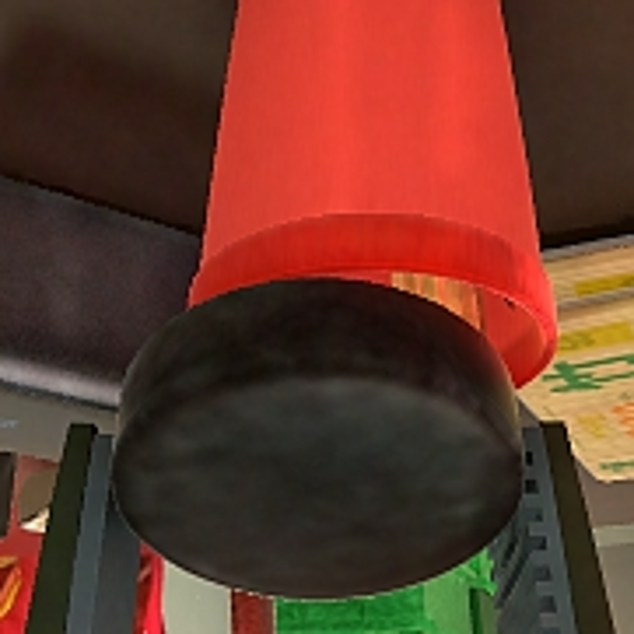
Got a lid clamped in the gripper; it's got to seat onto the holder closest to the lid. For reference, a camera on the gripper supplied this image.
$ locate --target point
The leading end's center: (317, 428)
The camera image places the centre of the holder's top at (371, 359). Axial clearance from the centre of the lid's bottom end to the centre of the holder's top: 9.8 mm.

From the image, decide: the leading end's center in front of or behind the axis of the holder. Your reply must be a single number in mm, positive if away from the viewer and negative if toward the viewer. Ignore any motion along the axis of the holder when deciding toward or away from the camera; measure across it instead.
1
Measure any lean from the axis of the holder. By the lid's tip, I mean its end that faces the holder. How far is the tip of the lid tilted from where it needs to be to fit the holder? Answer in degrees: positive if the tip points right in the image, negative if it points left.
-2°
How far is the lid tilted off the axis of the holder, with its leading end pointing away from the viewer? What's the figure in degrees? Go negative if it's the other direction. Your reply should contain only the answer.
20
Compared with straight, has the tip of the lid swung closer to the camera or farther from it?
farther
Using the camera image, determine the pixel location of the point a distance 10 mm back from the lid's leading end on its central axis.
(318, 490)
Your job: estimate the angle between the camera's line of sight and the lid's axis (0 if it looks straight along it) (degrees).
51
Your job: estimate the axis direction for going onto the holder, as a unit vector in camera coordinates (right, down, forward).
[0.00, -0.92, 0.40]
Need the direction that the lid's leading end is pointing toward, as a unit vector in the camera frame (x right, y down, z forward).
[-0.04, -0.73, 0.69]
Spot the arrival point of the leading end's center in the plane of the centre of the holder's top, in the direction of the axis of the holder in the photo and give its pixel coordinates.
(319, 360)
